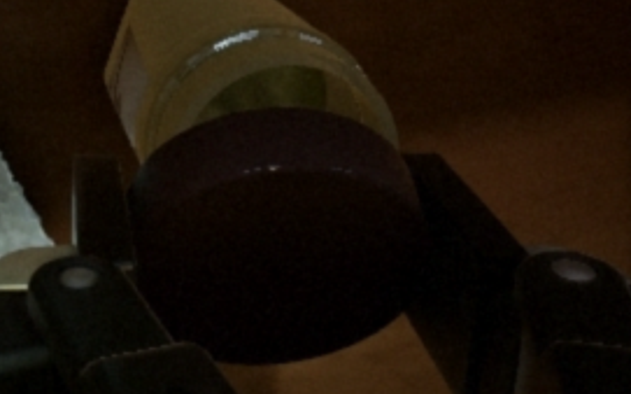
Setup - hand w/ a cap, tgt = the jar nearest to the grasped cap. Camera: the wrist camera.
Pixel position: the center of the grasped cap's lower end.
(262, 214)
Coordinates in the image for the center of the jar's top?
(283, 167)
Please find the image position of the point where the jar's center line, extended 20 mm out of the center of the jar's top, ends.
(322, 216)
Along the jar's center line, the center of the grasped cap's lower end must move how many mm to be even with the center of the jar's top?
12.9 mm
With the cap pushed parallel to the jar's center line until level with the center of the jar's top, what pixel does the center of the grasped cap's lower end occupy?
(242, 183)
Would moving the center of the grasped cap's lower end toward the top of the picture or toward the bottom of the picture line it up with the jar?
Up
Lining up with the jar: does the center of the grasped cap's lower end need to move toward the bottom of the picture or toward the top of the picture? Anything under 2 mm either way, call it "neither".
Up
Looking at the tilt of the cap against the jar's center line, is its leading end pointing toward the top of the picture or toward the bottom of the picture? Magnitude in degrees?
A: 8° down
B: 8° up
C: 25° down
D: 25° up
D
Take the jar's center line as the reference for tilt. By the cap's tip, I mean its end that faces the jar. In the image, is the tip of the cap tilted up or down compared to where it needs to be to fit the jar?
up
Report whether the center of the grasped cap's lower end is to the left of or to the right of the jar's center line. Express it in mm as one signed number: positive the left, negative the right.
6.7
